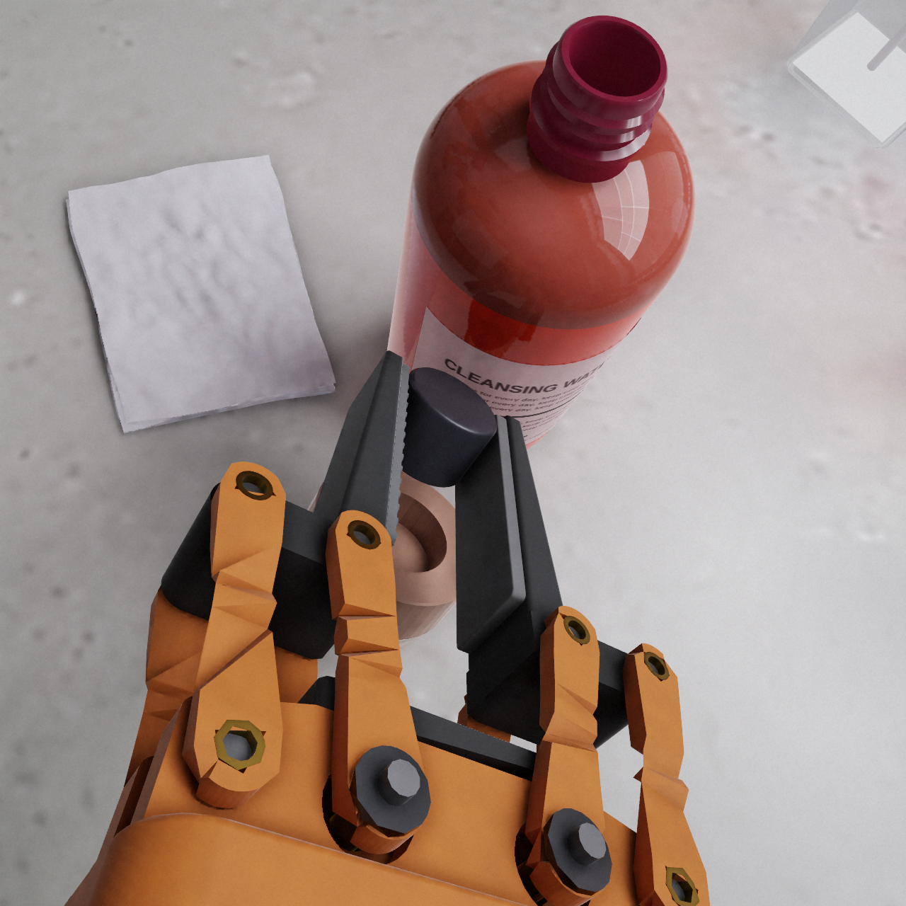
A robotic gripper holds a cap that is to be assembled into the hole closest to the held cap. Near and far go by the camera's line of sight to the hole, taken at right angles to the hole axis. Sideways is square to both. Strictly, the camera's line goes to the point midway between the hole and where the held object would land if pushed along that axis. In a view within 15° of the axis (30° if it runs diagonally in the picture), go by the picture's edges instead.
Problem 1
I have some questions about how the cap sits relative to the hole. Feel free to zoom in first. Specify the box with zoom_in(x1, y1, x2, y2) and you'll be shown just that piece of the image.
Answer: zoom_in(230, 370, 500, 640)
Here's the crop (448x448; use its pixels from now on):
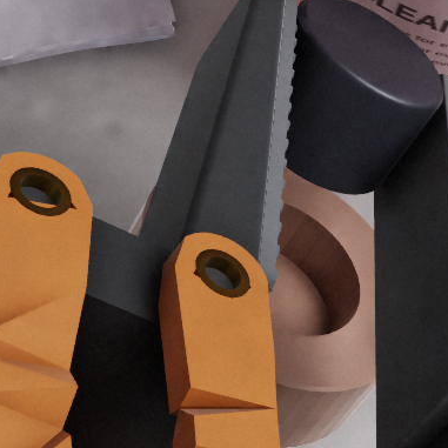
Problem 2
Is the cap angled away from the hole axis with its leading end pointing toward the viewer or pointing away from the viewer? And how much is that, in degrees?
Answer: Toward, 8 degrees
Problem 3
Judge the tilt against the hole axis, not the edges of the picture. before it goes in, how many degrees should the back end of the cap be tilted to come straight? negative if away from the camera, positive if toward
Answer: +8°
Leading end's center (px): (311, 137)
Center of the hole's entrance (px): (283, 263)
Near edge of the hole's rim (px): (249, 314)
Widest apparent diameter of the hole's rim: 176 px
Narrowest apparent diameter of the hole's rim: 115 px
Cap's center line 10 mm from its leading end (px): (345, 89)
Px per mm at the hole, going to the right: 5.9
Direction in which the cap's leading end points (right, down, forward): [-0.54, 0.73, 0.43]
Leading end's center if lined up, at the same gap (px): (356, 159)
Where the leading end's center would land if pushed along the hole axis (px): (240, 243)
